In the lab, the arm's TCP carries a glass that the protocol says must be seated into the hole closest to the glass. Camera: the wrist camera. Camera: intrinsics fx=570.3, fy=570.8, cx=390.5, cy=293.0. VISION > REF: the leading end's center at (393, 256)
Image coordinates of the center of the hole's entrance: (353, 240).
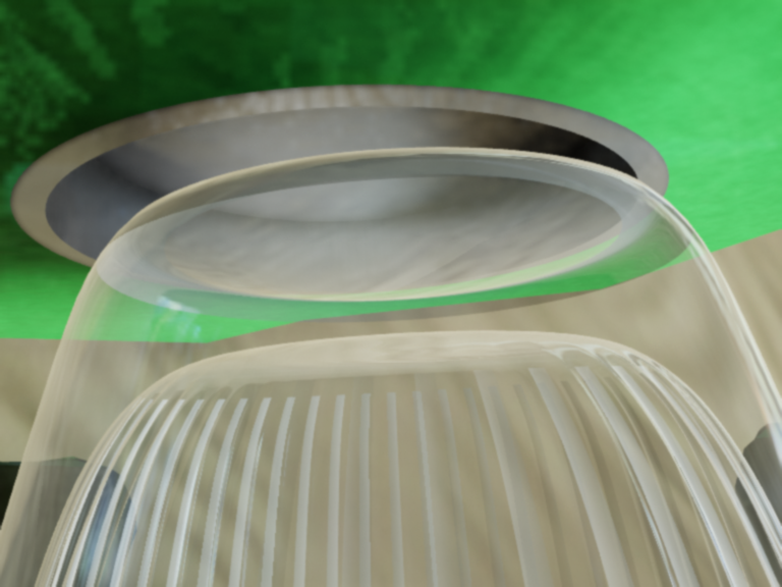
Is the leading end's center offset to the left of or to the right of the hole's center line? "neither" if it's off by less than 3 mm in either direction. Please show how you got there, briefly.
Leading end at (393, 256), hole at (353, 240)
Gap along the axis ≈ 4.4 mm
Pushed straight in, it lands at (391, 217)
Its miss has a component of 38.4 px to the right
Scale that way ≈ 8.6 px/mm
Offset = 38.4 / 8.6 = 4.5 mm
Answer: right

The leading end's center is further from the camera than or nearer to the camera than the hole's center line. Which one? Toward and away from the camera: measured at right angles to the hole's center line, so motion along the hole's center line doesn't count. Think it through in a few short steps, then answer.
Leading end at (393, 256), hole at (353, 240)
Gap along the axis ≈ 4.4 mm
Pushed straight in, it lands at (391, 217)
Its miss has a component of 20.8 px nearer to the camera
Scale that way ≈ 2.53 px/mm
Offset = 20.8 / 2.53 = 8.2 mm
Answer: nearer

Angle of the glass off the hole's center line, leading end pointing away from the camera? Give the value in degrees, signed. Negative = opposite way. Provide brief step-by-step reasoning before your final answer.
Leading end at (393, 256)
30 mm back along its center line: (410, 554)
If it were straight, that would be at (413, 552)
The difference has a component of 0.9 px nearer to the camera
At about 2.75 px/mm, that's 0.9 / 2.75 = 0.3 mm
Its back end leans asin(0.3 / 30) = 1° that way, so its leading end points further from the camera
Answer: 1

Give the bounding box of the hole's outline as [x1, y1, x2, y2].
[45, 108, 636, 291]

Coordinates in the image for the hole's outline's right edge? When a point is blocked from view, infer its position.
(614, 225)

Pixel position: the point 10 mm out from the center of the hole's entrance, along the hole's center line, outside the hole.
(358, 320)

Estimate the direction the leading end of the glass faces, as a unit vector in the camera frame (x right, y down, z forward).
[-0.05, -0.98, 0.19]
